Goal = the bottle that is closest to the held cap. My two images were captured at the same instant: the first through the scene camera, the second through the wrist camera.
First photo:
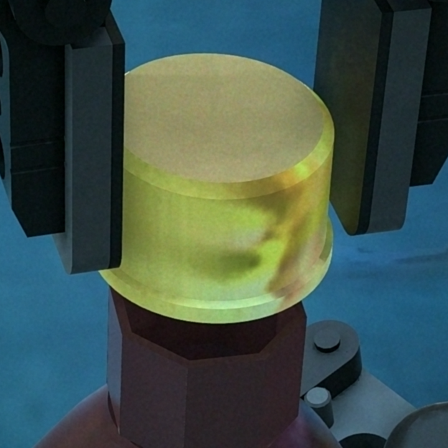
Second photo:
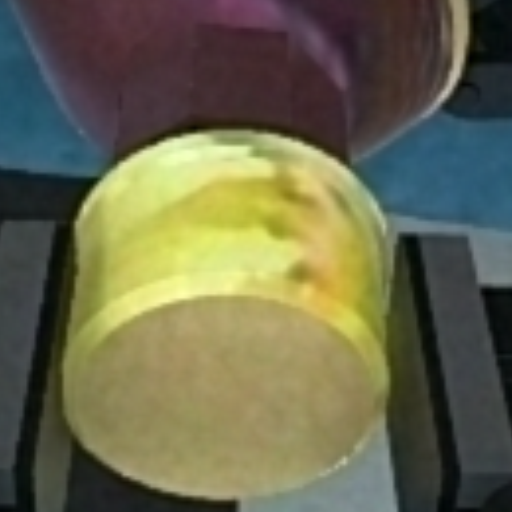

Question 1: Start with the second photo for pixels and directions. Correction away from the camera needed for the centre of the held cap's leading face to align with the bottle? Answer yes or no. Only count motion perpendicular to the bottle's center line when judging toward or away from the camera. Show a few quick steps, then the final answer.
The second photo: leading end at (232, 254), bottle at (229, 217)
The first photo: leading end at (210, 246), bottle at (208, 300)
Let g be the gap along the axis, d the offset away from the second photo's camera, and s the offset to the right in the second photo
s ≈ 0.5 mm
In the second photo it looks 3.9 mm out along the axis: 0.6 g + 0.8 d = 3.9
In the first photo it looks 7.5 mm out along the axis: 0.75 g - 0.63 d + 0.2 s = 7.5
Solving: g = 8.6 mm, d = -1.5 mm
Final answer: yes
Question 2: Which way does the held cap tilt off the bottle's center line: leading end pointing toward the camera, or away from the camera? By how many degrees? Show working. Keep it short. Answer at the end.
If it were straight, the held cap would be seen about 38° from end-on
It's seen about 39° from end-on
Its rear end leans 39 - 38 = 1° away from the camera, so its leading end points toward the camera
Final answer: toward, 1°
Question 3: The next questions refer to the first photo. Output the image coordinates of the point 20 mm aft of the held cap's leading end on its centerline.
(218, 130)
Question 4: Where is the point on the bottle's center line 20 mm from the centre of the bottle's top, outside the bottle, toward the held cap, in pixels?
(213, 188)
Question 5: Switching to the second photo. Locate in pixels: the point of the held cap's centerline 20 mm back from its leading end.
(231, 384)
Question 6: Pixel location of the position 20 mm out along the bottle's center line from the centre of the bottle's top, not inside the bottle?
(225, 337)
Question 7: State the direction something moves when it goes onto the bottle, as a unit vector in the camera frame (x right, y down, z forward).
[-0.07, -0.65, 0.76]
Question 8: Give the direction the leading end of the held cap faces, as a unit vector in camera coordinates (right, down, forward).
[-0.08, -0.65, 0.75]
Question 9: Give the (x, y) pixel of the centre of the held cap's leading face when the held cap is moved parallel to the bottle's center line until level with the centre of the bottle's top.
(233, 206)
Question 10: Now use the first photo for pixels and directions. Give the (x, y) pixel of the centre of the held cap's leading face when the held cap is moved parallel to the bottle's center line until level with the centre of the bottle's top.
(208, 292)
